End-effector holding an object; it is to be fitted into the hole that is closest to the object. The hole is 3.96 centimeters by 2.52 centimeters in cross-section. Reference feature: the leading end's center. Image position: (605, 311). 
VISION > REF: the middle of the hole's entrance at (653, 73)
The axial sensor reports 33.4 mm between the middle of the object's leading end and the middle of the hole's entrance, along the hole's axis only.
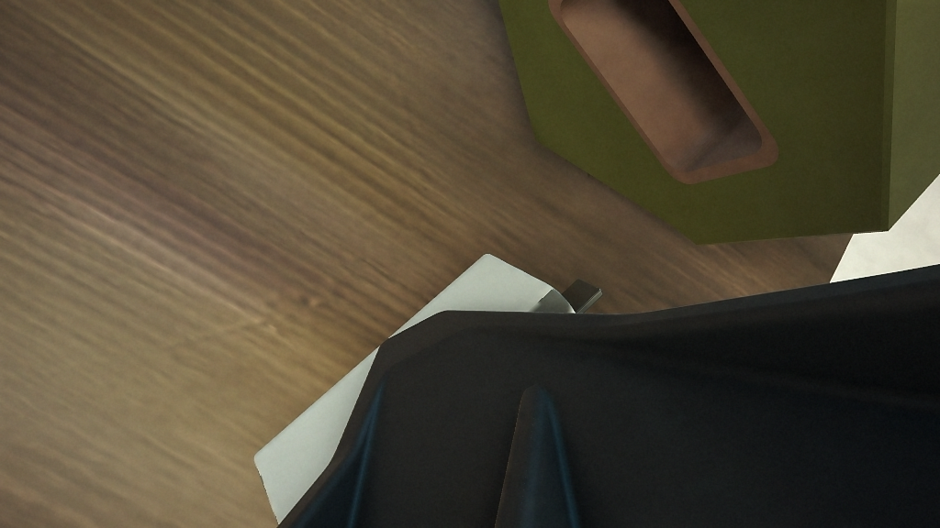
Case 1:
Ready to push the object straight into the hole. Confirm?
No. Roll the object 22 degrees anticlockwise, as seen from its rear end. Shift the object 24.1 mm toward the top of the picture and 7.7 mm nearer to the camera. Then push it straight in.
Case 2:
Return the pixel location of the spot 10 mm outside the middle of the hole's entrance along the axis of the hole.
(614, 107)
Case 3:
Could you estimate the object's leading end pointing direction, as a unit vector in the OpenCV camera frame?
[0.74, -0.65, 0.20]
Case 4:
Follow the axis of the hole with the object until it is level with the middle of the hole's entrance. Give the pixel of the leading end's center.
(730, 188)
